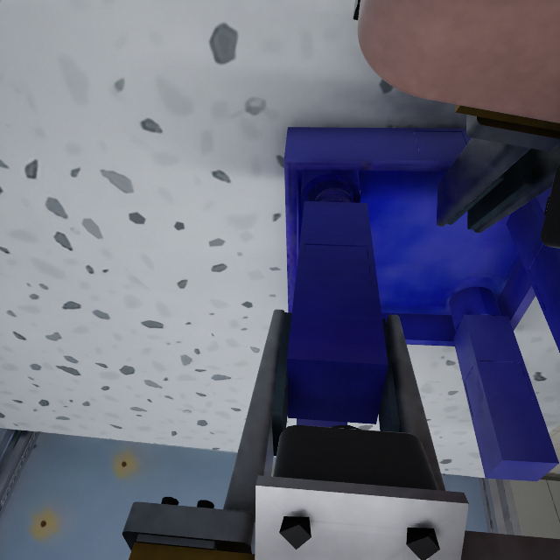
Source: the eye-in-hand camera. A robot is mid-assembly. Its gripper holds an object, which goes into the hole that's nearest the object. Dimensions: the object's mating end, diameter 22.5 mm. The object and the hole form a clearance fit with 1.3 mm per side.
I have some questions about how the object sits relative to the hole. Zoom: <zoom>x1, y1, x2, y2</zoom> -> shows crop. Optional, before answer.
<zoom>250, 150, 450, 350</zoom>
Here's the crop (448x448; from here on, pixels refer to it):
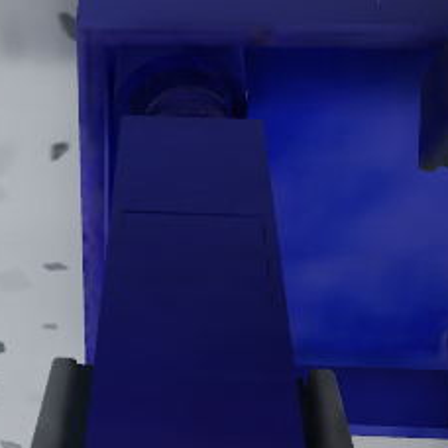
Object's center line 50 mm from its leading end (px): (187, 241)
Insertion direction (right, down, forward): [0.07, -0.74, 0.67]

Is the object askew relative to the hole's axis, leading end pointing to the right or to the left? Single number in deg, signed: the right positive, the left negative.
0

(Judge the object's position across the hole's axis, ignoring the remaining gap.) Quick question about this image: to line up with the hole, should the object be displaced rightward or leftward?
It should be displaced leftward.

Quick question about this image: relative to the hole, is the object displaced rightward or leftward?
It's displaced rightward.
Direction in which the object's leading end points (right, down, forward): [0.09, -0.61, 0.79]
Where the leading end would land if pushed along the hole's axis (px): (187, 110)
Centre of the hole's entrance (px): (179, 110)

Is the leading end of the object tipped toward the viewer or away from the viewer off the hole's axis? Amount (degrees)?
Away, 10°

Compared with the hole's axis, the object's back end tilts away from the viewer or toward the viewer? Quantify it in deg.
Toward, 10°
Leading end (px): (187, 123)
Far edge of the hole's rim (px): (180, 150)
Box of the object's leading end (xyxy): [145, 84, 230, 159]
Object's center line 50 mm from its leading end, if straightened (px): (190, 274)
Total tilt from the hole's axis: 10°
